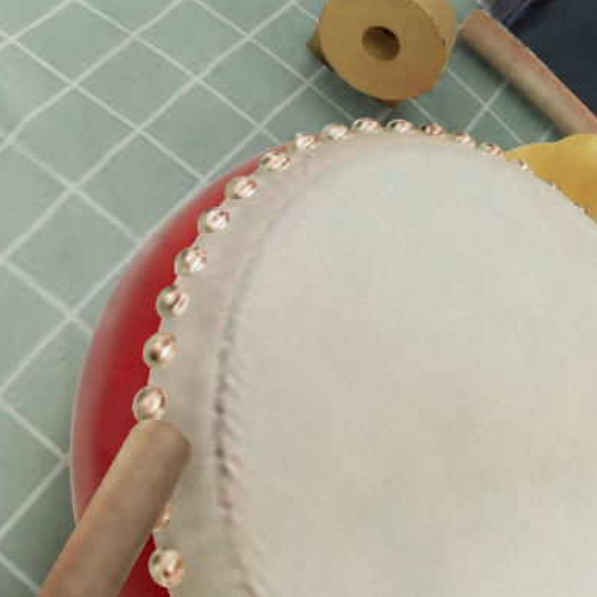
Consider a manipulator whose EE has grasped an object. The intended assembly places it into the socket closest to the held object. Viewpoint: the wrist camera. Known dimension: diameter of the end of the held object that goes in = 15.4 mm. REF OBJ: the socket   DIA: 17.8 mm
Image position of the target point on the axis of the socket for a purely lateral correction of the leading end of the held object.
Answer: (138, 411)

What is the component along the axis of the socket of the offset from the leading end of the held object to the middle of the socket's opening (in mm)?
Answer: 242.6

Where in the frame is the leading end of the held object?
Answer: (168, 430)

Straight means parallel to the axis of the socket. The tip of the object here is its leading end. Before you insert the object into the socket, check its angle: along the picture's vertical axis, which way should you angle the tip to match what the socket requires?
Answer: Down

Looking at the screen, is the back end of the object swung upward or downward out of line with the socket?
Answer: downward

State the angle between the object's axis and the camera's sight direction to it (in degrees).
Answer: 68.3

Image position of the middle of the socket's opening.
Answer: (380, 43)

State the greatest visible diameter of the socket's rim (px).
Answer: 41

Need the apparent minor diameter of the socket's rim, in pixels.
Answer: 32

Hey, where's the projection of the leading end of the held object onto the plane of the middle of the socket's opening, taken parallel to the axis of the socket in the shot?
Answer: (397, 53)

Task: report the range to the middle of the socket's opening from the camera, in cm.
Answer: 36.0 cm

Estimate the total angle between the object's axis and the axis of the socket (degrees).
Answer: 9.8
